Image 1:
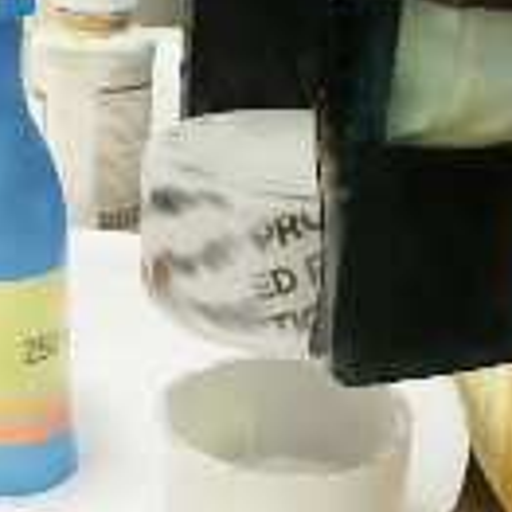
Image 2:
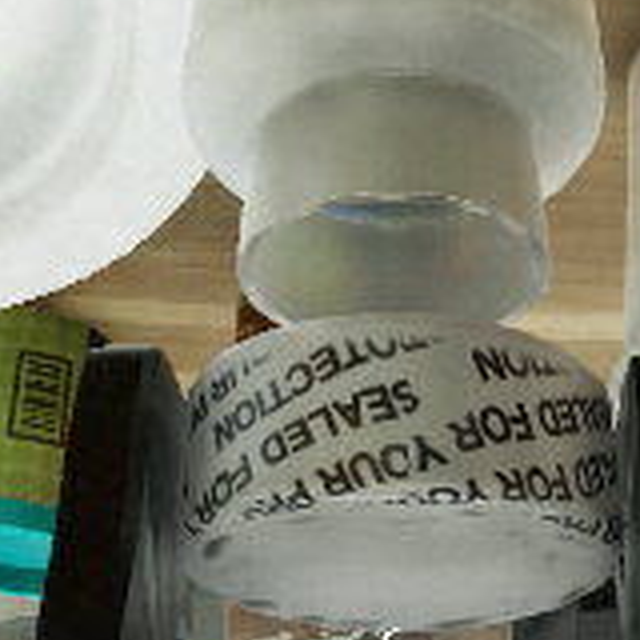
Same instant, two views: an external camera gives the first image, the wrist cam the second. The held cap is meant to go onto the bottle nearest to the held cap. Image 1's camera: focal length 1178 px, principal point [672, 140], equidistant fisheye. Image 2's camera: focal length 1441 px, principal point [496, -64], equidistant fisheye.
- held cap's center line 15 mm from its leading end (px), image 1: [313, 165]
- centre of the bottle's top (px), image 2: [394, 279]
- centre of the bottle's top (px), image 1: [284, 408]
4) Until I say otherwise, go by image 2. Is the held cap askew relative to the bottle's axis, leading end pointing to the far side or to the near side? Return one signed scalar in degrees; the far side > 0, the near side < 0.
1
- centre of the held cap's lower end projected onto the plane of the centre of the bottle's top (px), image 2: [397, 268]
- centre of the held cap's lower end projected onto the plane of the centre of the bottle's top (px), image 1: [302, 407]
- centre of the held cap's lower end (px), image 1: [306, 292]
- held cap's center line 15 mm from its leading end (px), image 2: [399, 556]
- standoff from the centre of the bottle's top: 0.0148 m
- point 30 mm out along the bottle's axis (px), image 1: [293, 164]
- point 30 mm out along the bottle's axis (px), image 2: [397, 566]
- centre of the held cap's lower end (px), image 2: [399, 405]
